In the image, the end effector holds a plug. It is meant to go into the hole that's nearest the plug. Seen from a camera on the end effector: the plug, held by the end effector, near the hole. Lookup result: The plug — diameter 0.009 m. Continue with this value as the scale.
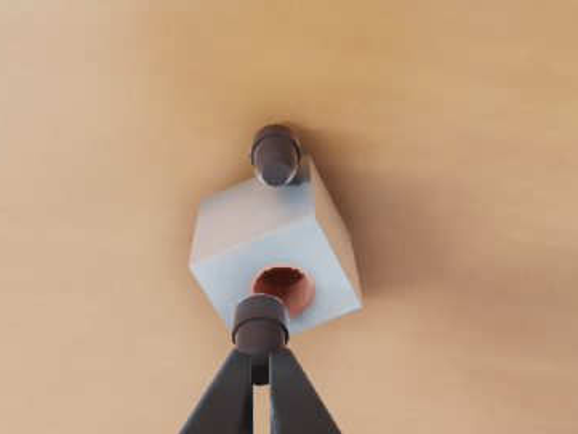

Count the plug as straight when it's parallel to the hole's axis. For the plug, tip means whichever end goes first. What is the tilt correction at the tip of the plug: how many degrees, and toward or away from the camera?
10° away from the camera

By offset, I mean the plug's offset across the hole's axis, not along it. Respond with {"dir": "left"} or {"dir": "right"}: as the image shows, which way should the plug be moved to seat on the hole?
{"dir": "right"}

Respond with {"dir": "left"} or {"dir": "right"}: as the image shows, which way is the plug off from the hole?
{"dir": "left"}

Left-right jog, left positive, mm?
-3.6 mm

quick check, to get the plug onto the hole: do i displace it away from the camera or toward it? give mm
toward the camera, 0.8 mm

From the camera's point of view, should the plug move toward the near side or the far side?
Toward the near side.

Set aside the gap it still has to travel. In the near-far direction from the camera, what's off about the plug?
It's too far from the camera.
